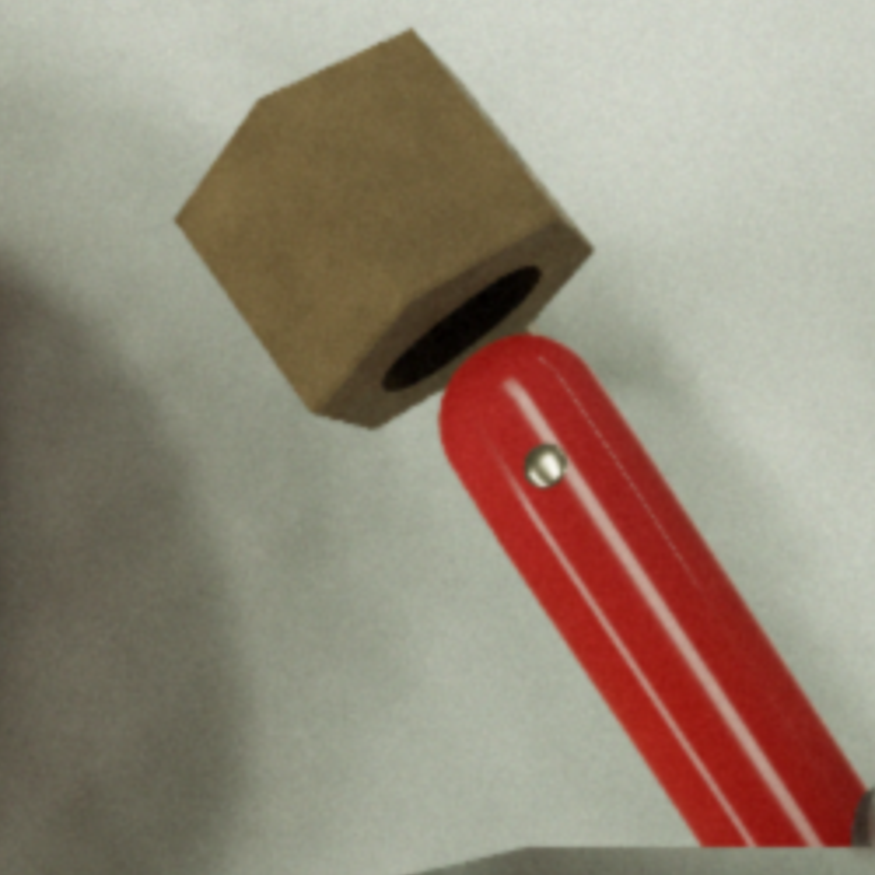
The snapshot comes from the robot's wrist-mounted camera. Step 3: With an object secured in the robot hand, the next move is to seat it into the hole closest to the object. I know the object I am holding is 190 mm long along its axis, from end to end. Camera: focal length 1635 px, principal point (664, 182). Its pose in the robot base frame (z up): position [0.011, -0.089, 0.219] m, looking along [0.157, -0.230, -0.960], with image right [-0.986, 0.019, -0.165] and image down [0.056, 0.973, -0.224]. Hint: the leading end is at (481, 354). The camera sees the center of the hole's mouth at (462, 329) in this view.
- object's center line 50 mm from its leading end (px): (747, 763)
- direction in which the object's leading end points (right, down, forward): [-0.55, -0.71, 0.44]
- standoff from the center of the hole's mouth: 4.0 mm
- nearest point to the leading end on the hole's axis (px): (483, 357)
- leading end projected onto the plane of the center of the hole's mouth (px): (459, 325)
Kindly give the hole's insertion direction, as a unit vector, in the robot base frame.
[0.61, -0.80, 0.00]
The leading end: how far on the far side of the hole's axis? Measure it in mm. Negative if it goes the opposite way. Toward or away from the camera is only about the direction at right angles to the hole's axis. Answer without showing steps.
-1.7
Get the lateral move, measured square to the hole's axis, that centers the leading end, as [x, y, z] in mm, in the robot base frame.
[0.2, 0.1, -1.7]
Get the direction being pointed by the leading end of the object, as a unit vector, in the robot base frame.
[0.57, -0.81, -0.17]
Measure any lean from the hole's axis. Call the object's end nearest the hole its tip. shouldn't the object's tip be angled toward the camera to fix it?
yes
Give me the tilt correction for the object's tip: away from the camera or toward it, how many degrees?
Toward the camera, 10°
